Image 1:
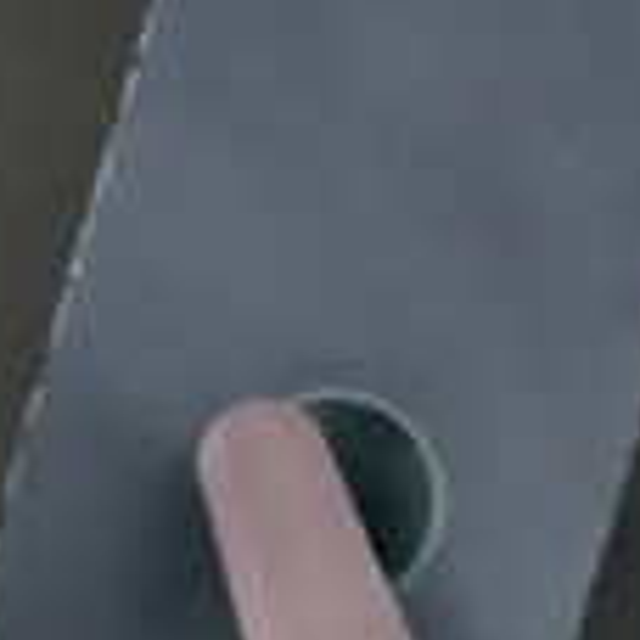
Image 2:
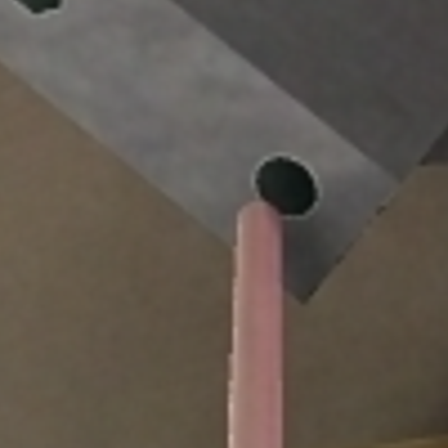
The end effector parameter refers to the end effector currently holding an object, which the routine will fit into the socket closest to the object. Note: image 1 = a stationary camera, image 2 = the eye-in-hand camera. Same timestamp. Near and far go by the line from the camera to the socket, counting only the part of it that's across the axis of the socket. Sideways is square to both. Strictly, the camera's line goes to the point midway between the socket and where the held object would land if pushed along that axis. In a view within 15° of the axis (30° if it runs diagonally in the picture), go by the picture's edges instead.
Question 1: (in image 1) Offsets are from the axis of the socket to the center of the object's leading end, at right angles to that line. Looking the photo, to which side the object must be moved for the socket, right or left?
Right
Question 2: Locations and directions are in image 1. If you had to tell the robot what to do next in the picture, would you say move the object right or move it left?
I'd say move it right.
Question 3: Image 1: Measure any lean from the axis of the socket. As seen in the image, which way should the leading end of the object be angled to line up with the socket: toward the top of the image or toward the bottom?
bottom
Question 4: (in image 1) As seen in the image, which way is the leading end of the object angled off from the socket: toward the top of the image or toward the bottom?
top
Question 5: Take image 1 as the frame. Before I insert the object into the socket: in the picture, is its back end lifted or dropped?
Dropped
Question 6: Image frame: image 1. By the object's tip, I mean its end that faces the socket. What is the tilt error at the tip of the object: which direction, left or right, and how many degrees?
Left, 4°
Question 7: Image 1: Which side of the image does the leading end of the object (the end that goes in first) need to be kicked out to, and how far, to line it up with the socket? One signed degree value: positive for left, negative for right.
-4°
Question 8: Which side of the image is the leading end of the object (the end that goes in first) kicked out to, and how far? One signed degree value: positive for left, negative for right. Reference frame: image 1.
4°
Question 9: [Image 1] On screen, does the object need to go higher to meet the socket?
No
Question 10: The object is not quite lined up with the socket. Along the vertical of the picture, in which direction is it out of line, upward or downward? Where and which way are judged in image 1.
Upward
